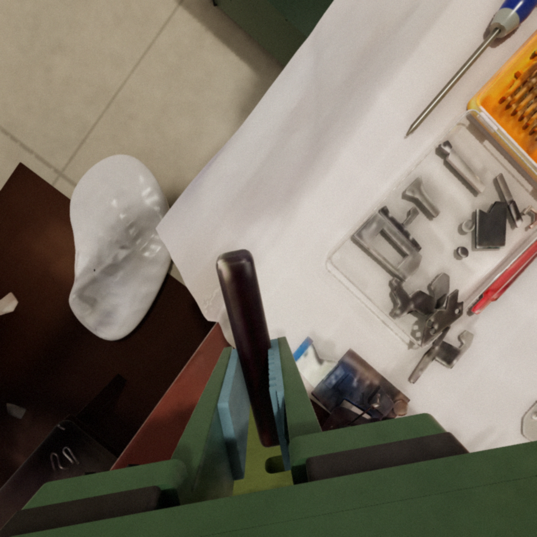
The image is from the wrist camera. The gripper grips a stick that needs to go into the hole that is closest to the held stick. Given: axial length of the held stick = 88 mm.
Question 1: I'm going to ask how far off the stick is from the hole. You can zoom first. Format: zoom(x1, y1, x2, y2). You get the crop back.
zoom(150, 230, 420, 500)
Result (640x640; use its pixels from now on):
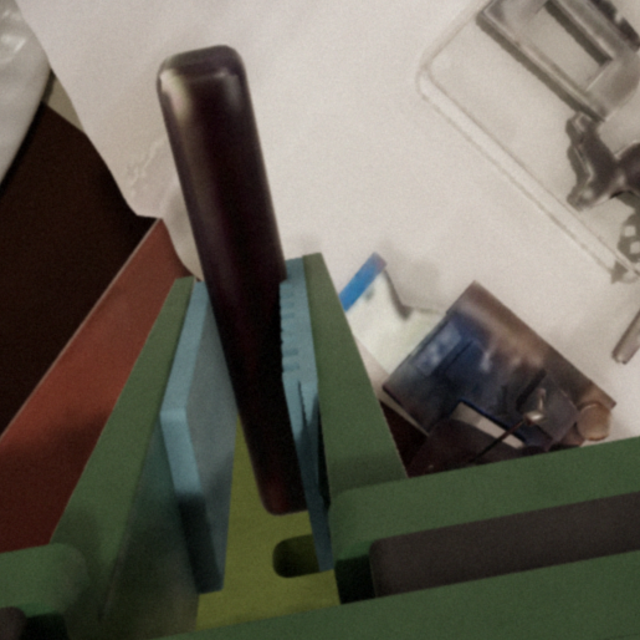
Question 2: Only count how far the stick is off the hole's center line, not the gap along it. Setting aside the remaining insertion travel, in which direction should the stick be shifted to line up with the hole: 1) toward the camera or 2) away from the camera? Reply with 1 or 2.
2
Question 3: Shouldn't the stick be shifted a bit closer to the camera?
No
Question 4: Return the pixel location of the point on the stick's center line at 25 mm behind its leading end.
(272, 393)
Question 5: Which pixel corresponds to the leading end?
(297, 498)
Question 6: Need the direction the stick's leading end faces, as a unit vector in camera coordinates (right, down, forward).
[0.17, 0.91, 0.38]
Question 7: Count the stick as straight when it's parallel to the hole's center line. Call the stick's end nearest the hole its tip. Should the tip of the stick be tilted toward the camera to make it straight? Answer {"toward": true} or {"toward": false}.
{"toward": true}
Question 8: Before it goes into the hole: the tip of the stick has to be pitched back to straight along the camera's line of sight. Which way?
Toward the lens
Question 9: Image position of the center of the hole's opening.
(307, 553)
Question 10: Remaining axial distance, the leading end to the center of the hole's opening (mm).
17 mm
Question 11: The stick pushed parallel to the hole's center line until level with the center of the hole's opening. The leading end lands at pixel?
(314, 585)
